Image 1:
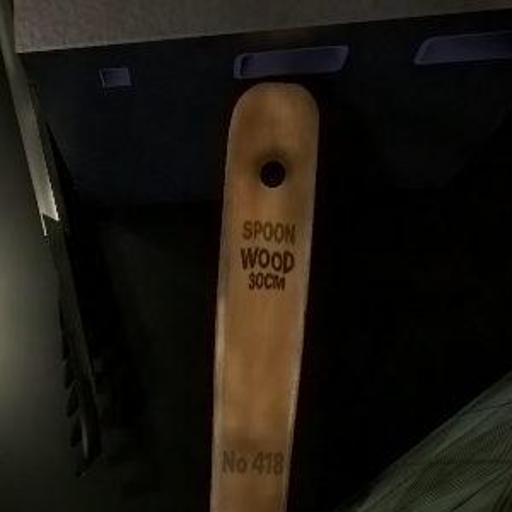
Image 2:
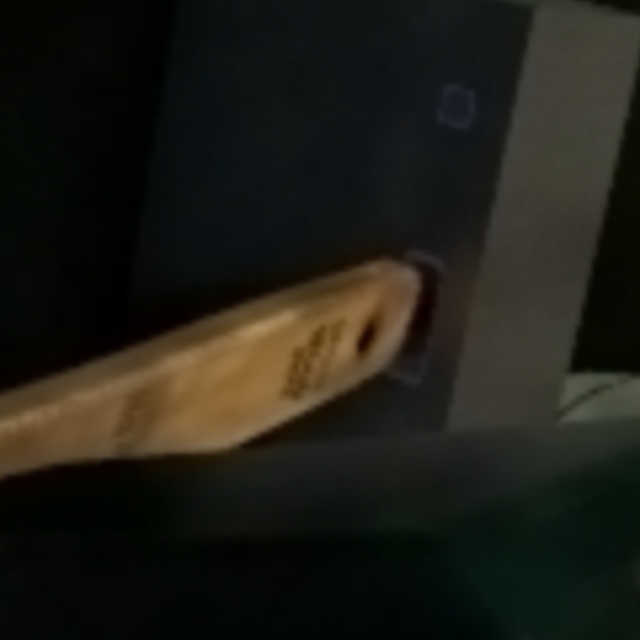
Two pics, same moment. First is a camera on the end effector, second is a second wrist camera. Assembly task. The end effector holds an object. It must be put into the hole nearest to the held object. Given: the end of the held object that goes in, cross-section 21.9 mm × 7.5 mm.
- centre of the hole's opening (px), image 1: [289, 62]
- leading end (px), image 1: [275, 91]
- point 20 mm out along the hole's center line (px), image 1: [282, 161]
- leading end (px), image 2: [399, 307]
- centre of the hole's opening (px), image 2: [413, 317]
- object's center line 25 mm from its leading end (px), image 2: [337, 334]
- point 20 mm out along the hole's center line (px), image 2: [348, 333]
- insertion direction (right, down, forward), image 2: [0.55, -0.04, 0.84]
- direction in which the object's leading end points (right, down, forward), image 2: [0.36, -0.09, 0.93]
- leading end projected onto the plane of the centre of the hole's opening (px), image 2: [415, 303]
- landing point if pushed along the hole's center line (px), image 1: [277, 64]
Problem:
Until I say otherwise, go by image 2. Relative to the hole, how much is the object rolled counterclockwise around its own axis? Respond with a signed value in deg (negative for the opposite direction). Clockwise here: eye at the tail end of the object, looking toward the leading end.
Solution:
-6
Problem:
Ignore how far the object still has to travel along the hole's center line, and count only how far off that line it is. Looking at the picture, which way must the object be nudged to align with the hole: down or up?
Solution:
Down
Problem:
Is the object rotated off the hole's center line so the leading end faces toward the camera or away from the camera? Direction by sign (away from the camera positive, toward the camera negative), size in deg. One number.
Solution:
11
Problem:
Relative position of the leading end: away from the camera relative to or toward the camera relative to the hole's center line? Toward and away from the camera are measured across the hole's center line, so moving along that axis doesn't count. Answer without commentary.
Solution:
toward
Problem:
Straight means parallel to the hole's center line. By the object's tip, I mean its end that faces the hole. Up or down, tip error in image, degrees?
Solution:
Up 5°
